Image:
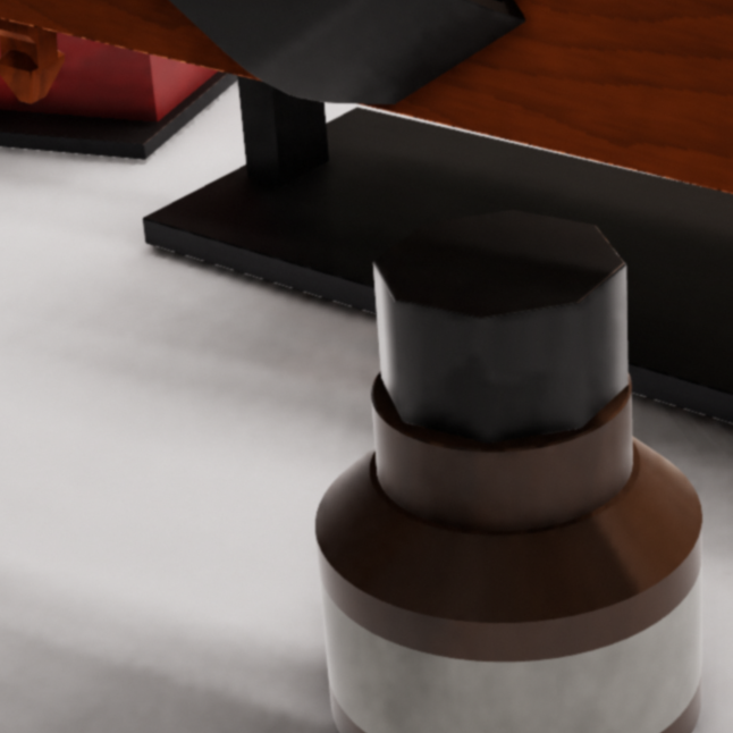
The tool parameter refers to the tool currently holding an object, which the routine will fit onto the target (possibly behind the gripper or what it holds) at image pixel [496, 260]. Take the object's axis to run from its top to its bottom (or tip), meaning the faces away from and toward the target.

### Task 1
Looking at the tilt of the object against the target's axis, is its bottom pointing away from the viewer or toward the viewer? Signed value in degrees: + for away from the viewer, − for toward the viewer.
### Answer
2
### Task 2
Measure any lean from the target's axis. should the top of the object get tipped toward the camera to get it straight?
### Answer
no
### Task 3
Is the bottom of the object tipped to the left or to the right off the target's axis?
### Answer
left
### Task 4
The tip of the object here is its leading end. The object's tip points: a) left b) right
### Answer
a
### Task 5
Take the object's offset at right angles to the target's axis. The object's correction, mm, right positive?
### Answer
4 mm
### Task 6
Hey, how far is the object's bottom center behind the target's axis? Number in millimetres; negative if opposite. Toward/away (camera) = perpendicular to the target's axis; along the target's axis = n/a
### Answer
2
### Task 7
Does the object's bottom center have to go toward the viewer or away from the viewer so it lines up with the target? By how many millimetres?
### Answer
toward, 2 mm
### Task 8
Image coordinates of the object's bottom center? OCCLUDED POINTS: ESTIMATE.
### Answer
[463, 212]
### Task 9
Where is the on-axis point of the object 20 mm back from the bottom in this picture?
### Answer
[467, 66]
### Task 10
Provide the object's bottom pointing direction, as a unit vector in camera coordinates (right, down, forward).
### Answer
[0.04, 0.87, 0.50]
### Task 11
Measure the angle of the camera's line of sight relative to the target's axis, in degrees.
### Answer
64°
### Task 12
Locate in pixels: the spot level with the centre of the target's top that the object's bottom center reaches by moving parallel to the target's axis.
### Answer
[465, 255]
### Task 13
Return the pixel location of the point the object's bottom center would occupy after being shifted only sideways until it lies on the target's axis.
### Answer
[494, 217]
